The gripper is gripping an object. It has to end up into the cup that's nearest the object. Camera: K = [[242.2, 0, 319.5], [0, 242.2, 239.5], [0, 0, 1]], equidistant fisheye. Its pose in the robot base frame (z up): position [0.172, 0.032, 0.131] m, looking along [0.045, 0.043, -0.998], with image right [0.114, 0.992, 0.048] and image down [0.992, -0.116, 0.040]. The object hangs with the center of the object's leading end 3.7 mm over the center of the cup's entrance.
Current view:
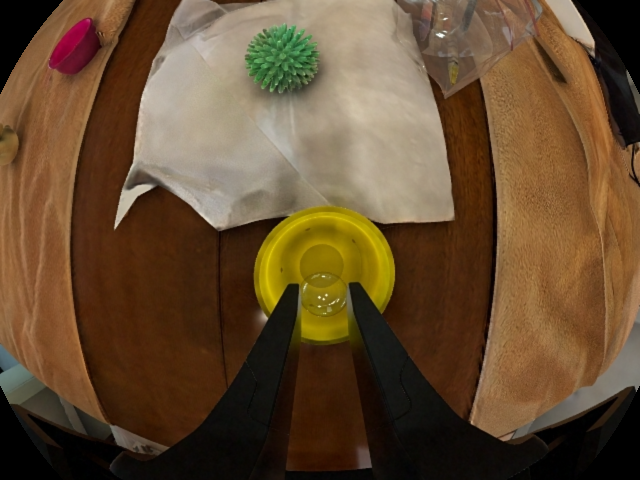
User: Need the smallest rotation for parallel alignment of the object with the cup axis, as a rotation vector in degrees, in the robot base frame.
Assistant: [0, -10, 0]
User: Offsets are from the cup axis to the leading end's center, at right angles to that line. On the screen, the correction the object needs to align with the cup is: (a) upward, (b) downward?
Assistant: (a) upward
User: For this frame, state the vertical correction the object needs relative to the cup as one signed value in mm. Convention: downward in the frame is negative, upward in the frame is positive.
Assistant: +4.2 mm
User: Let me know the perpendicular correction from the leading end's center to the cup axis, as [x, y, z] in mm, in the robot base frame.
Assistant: [-4.0, 1.8, 0.0]
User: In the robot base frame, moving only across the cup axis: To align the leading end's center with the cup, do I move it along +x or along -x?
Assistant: -x
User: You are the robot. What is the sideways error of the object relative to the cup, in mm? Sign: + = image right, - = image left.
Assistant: -1.3 mm
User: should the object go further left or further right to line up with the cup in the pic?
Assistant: further right
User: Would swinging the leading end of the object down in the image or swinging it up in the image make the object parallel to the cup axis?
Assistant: down
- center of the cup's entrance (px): [325, 279]
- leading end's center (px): [323, 291]
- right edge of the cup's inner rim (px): [390, 277]
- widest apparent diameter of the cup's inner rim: 132 px
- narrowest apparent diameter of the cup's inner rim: 126 px
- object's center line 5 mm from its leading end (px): [324, 297]
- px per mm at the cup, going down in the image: 2.4
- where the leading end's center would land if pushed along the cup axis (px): [322, 289]
